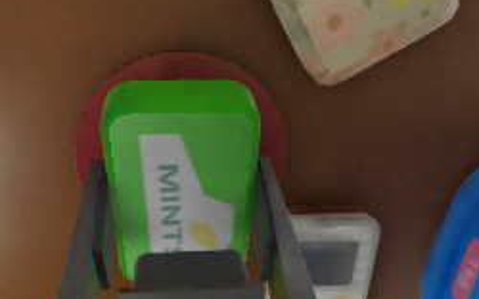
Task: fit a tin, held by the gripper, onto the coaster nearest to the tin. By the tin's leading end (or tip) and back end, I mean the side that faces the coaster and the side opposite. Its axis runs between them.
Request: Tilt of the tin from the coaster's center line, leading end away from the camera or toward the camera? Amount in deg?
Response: Toward, 13°

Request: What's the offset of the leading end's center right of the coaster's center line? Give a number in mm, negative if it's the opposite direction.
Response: -1.3

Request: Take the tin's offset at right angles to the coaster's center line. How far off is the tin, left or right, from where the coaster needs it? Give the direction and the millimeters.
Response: 1.3 mm left

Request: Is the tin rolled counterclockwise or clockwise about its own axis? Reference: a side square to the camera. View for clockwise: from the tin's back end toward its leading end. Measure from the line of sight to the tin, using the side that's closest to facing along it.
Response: Clockwise

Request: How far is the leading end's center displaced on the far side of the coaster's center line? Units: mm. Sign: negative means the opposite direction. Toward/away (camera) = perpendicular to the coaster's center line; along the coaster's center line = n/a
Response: -0.3
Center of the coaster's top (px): (182, 160)
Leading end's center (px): (181, 176)
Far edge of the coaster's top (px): (190, 250)
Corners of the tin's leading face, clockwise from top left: (103, 79), (253, 77), (237, 248), (125, 252)
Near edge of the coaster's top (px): (173, 49)
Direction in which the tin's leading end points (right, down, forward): [-0.09, -0.64, 0.77]
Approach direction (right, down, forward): [-0.10, -0.45, 0.89]
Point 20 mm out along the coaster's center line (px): (184, 179)
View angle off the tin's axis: 36°
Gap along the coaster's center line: 17.8 mm
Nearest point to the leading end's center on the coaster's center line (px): (184, 177)
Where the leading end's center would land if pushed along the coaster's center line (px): (179, 160)
